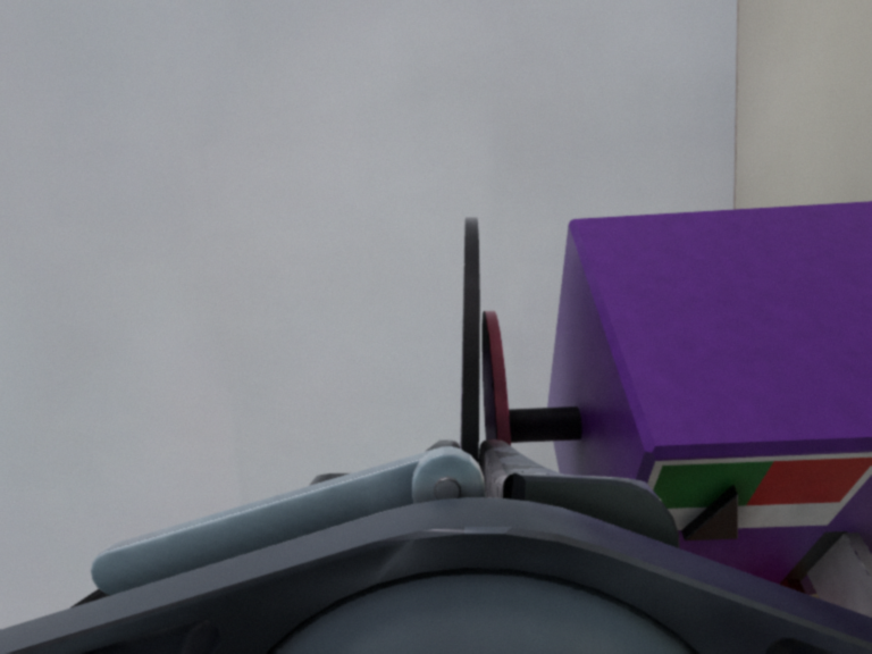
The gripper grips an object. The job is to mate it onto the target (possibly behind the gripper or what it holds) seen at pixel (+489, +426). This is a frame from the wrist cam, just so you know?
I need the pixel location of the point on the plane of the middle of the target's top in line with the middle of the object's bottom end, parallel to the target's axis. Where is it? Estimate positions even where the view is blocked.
(489, 426)

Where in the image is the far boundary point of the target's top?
(484, 427)

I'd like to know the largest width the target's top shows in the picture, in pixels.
243 px

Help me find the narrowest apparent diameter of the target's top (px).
11 px

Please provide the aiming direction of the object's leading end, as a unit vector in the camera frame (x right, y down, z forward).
[1.00, 0.02, -0.05]

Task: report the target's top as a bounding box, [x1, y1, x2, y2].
[481, 310, 499, 552]

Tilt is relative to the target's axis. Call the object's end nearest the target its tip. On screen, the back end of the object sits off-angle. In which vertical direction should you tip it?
Down

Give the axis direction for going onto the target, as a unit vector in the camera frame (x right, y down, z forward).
[1.00, -0.05, -0.04]

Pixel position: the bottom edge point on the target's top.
(496, 550)

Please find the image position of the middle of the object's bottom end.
(471, 427)
